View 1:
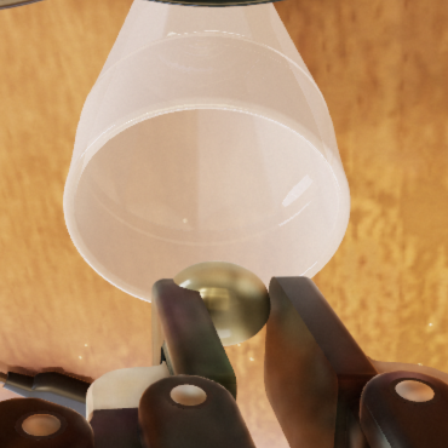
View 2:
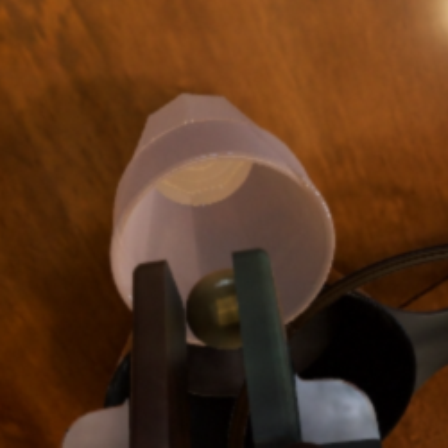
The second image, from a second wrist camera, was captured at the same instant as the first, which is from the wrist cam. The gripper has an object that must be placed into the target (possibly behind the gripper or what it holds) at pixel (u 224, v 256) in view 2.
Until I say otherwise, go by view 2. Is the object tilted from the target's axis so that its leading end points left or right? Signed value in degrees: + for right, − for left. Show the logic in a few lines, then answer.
Leading end at [225, 300]
10 mm back along its center line: [232, 327]
If it were straight, that would be at [232, 330]
The difference has a component of 1.1 px right
At about 5.2 px/mm, that's 1.1 / 5.2 = 0.2 mm
Its back end leans asin(0.2 / 10) = 1° that way, so its leading end points left
Answer: -1

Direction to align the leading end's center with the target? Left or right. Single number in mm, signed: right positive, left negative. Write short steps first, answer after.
Leading end at [225, 300], target at [224, 256]
Gap along the axis ≈ 17.0 mm
Pushed straight in, it lands at [215, 257]
Its miss has a component of 8.8 px left
Scale that way ≈ 4.46 px/mm
Offset = 8.8 / 4.46 = 2.0 mm
Answer: 2.0
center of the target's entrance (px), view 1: [204, 215]
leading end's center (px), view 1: [217, 287]
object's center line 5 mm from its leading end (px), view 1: [216, 311]
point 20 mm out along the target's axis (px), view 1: [205, 298]
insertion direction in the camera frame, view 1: [0.11, -0.61, 0.79]
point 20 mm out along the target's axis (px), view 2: [237, 308]
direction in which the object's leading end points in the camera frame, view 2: [-0.10, -0.38, 0.92]
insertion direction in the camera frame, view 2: [-0.09, -0.44, 0.89]
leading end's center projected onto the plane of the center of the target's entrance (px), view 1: [215, 218]

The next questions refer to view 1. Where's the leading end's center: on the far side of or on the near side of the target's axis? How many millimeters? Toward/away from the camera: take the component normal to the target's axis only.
0.6 mm to the far side

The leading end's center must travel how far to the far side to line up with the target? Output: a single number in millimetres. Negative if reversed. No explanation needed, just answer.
-0.6
